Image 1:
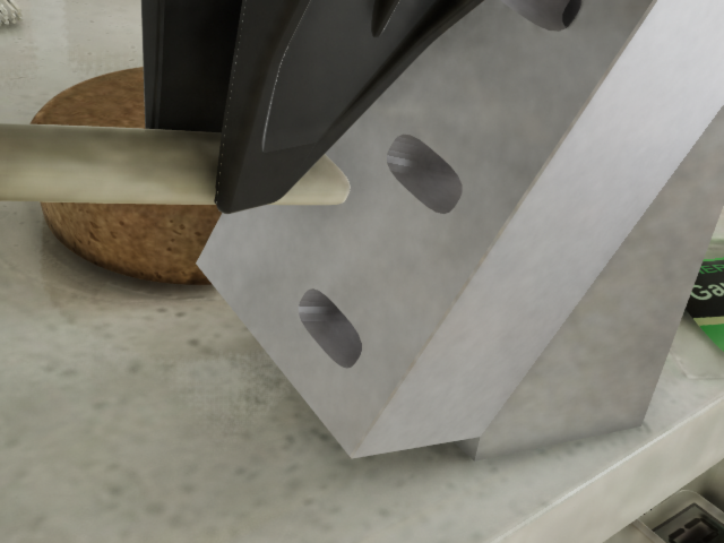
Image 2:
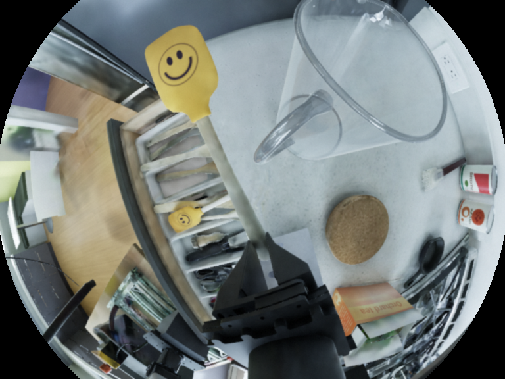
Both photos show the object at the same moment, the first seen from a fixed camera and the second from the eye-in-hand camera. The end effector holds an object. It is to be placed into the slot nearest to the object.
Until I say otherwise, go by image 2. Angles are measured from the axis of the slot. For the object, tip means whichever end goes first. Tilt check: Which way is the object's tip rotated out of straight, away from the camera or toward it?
The tip is rotated 6° toward the camera.
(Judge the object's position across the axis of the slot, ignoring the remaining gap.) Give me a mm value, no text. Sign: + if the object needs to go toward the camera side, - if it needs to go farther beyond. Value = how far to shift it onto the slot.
3.1
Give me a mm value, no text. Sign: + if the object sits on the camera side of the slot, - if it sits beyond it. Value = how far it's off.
-3.1
